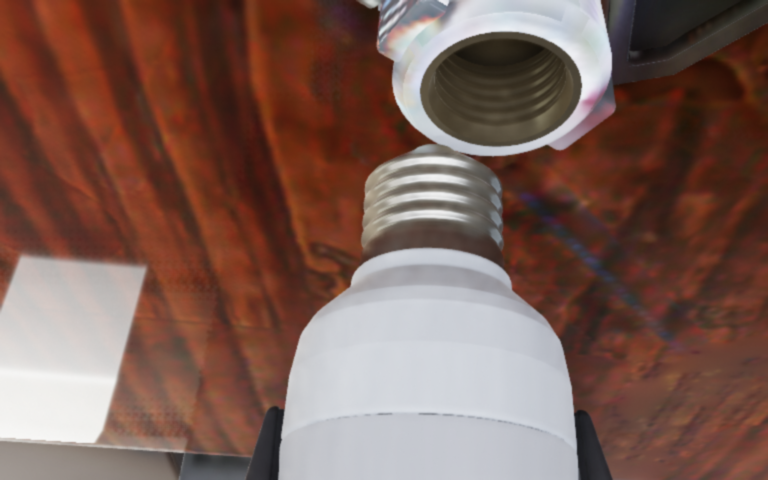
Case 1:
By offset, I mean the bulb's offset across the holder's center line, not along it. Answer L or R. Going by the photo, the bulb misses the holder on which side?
L

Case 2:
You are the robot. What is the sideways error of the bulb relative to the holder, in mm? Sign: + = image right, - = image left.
-13.1 mm

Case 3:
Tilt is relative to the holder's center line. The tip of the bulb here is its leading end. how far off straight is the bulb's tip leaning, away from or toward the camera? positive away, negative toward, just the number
-7°

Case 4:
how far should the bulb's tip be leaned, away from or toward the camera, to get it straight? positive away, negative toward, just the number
+7°
